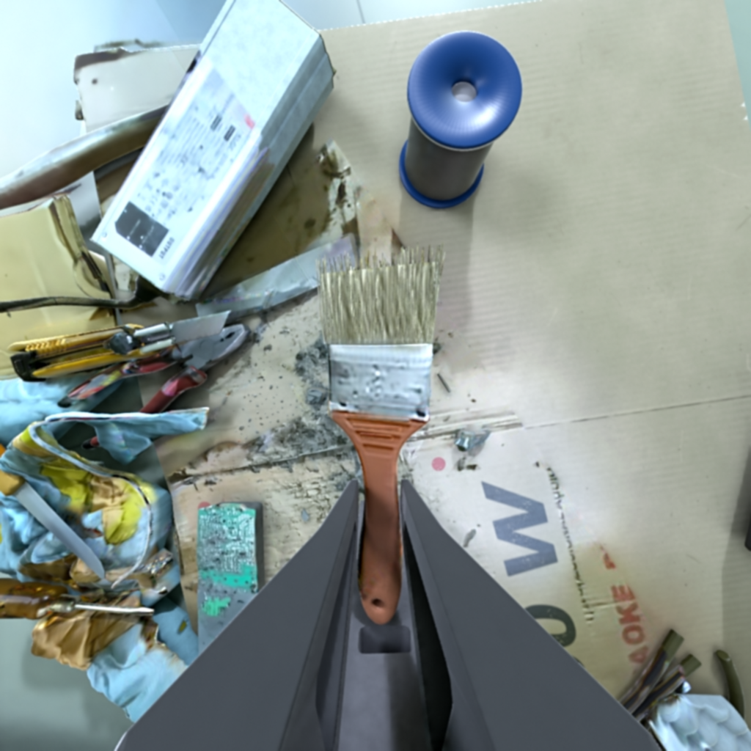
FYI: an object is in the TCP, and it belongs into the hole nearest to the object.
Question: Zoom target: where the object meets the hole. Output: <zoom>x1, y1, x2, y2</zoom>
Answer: <zoom>230, 420, 480, 670</zoom>
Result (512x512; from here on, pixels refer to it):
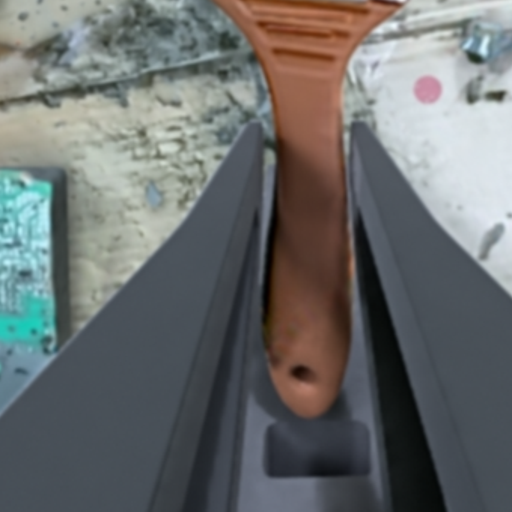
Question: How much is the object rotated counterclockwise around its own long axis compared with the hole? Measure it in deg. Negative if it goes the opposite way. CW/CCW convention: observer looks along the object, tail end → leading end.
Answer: -13
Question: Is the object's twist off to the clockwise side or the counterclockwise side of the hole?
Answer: clockwise
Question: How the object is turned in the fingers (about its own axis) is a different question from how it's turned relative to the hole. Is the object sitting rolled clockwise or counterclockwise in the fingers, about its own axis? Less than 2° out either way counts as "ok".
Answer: Clockwise
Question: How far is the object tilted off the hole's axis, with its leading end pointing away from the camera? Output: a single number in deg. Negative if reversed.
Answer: 10
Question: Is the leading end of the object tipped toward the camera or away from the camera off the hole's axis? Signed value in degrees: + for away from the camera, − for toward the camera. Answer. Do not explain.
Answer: 10
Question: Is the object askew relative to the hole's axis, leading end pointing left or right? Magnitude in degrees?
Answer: 1° left
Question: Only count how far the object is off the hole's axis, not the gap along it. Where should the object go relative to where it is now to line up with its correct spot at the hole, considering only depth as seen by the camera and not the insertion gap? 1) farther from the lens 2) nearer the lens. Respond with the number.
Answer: 2
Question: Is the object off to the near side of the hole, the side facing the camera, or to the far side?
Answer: far
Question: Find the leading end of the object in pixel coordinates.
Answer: (307, 402)
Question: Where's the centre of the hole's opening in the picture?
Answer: (317, 447)
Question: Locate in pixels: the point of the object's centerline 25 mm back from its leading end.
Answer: (306, 308)
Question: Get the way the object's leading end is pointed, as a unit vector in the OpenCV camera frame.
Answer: [0.01, 0.98, 0.17]
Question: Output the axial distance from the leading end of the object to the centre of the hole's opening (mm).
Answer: 4.5
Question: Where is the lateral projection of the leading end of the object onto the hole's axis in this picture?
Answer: (317, 427)
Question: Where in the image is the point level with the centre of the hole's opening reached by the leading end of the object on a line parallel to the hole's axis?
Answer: (307, 422)
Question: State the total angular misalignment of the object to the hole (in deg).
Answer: 10
